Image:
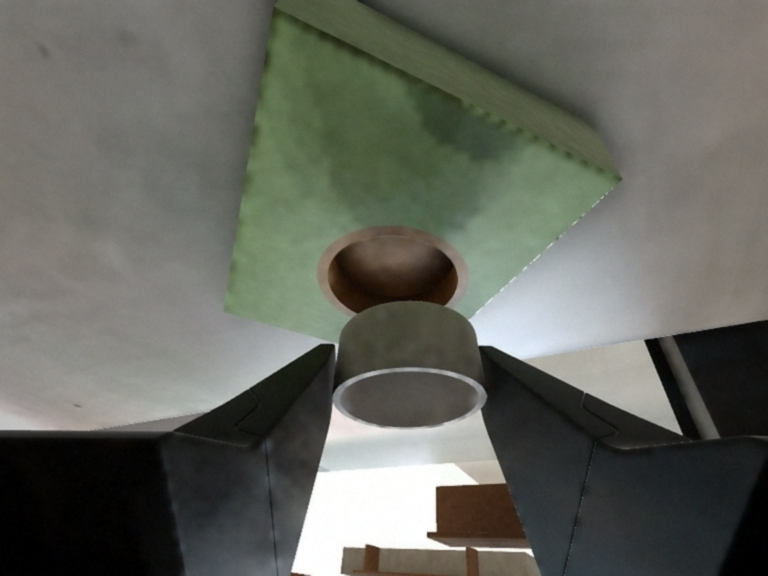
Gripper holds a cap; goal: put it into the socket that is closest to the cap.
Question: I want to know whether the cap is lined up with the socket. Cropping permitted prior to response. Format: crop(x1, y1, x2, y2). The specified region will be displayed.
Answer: crop(230, 170, 500, 440)
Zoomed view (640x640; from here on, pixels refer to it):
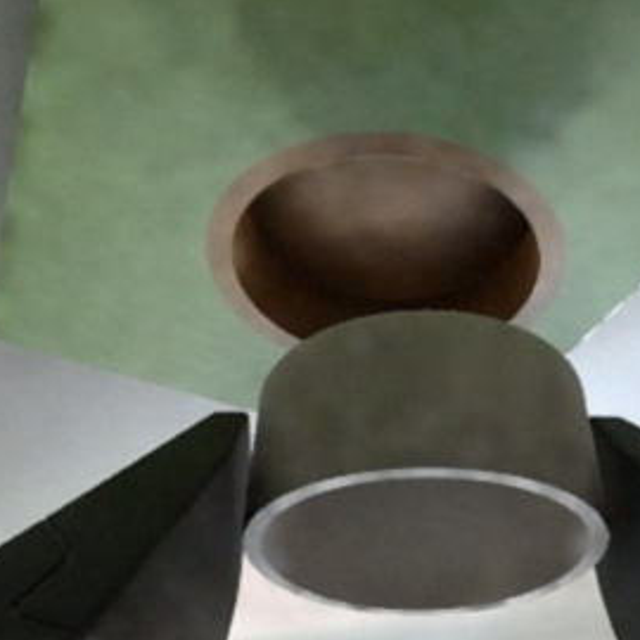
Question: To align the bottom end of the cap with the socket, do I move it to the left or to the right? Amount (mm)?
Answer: Left, 5 mm
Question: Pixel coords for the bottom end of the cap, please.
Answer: x=420, y=396
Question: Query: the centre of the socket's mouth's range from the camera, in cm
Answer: 12.2 cm
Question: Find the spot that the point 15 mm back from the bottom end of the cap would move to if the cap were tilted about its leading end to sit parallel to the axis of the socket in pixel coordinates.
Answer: x=415, y=513
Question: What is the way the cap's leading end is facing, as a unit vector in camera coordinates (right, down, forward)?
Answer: [0.02, -0.78, 0.62]
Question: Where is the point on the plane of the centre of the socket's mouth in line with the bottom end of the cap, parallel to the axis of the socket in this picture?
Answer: x=425, y=273
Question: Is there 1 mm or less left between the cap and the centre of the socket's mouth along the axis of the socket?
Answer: No
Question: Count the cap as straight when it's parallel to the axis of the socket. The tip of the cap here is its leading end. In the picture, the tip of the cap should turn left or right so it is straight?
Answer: right
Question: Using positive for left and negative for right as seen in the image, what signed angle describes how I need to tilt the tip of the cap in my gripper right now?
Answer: -3°
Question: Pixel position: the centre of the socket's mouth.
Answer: x=385, y=271
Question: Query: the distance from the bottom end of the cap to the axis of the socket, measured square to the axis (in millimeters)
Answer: 5 mm
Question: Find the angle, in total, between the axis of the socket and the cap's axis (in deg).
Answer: 3 degrees
